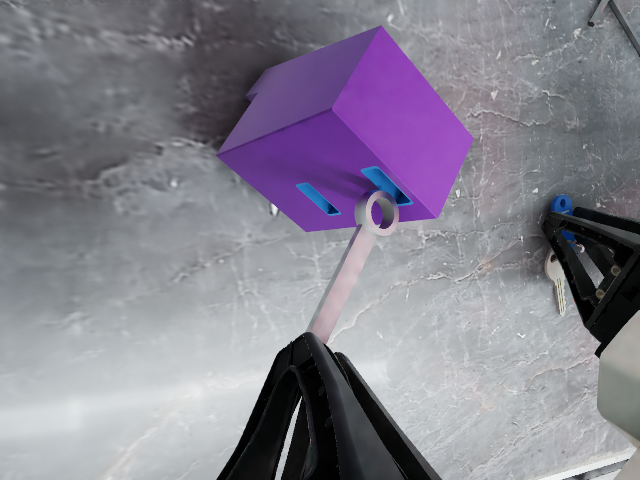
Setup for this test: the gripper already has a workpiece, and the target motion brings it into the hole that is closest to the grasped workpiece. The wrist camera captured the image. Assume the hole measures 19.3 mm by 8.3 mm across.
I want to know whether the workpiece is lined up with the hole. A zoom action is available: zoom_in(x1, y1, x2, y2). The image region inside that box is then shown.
zoom_in(210, 150, 440, 380)
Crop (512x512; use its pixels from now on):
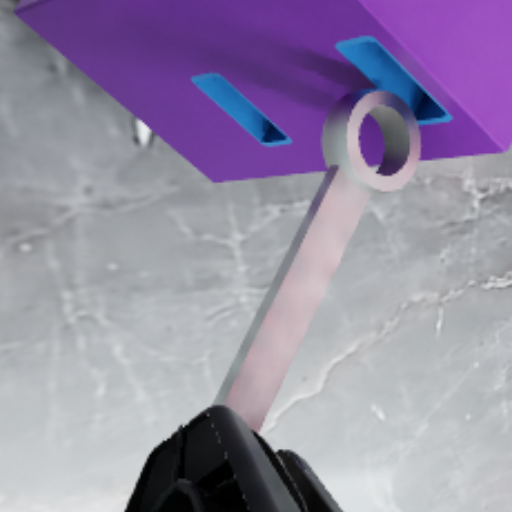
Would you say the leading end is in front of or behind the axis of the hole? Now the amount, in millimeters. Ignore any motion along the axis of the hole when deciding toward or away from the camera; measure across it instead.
4 mm behind
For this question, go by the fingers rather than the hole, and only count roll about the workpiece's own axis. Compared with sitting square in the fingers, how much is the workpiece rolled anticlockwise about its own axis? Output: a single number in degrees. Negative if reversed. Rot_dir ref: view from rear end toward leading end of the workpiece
-1
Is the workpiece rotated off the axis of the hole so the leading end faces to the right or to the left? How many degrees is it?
1 deg left
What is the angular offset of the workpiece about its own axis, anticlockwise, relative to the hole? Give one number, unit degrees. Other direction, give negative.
0
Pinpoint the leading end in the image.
(392, 100)
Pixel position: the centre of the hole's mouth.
(394, 82)
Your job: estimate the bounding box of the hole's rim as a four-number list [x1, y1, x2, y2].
[338, 39, 449, 121]
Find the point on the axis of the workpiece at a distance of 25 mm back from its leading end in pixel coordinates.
(330, 228)
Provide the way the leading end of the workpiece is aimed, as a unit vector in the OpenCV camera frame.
[0.43, -0.83, 0.37]
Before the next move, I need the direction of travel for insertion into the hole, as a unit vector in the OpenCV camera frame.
[0.44, -0.82, 0.37]
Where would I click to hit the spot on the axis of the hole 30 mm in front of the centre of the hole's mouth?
(315, 238)
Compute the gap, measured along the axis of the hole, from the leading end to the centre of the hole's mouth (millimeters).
1
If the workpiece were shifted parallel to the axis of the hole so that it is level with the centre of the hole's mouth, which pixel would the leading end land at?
(393, 96)
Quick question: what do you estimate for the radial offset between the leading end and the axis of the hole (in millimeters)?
4
